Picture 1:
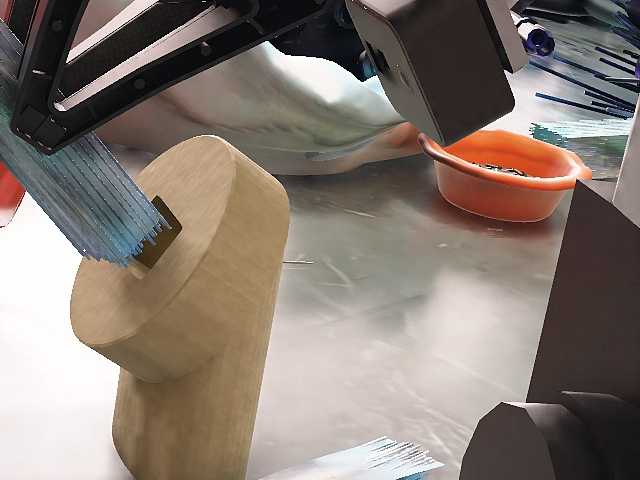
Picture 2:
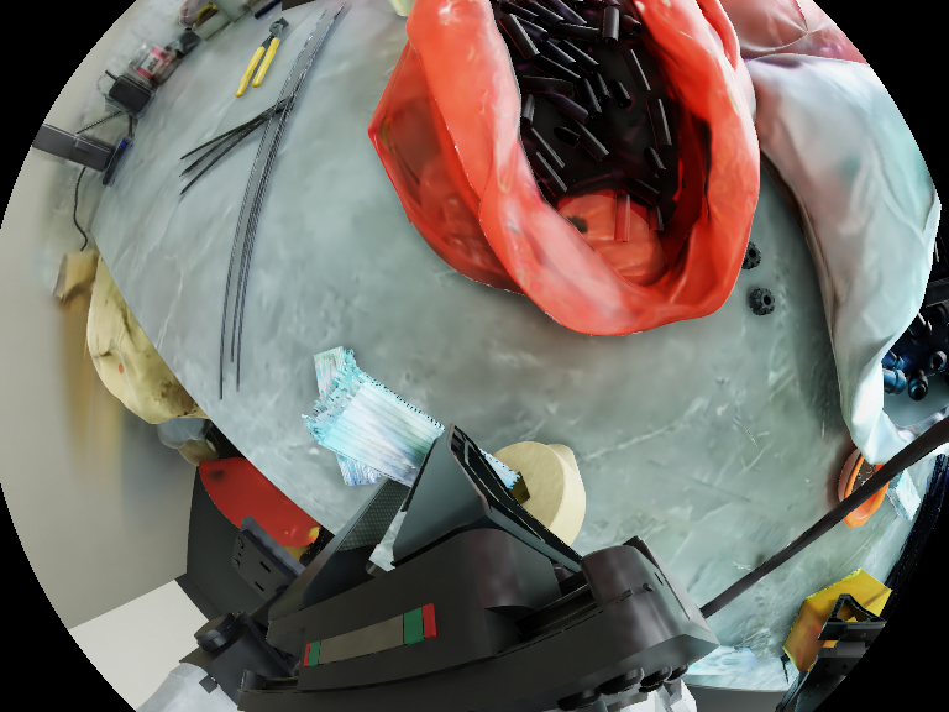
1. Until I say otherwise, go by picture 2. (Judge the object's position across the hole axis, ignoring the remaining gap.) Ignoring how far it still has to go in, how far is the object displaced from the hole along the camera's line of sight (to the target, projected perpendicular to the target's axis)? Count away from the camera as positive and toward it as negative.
+4 mm
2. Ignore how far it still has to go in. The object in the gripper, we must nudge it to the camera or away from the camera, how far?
To the camera, 4 mm.
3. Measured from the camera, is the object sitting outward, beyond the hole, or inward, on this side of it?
Outward
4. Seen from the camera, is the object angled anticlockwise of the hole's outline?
Yes
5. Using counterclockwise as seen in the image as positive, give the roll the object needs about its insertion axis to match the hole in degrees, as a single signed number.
-21
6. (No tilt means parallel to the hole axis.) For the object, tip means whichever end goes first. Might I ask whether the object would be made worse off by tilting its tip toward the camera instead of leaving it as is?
No
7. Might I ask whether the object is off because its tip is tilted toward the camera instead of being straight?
No
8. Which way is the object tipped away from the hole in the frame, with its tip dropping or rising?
rising
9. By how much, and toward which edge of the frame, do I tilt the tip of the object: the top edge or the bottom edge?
6° toward the bottom edge
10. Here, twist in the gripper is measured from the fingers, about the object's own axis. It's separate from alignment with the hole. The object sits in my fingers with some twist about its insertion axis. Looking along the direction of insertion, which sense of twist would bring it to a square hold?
Clockwise
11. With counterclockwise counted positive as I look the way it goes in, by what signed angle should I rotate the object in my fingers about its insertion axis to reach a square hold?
-23°
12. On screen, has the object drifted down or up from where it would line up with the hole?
Up
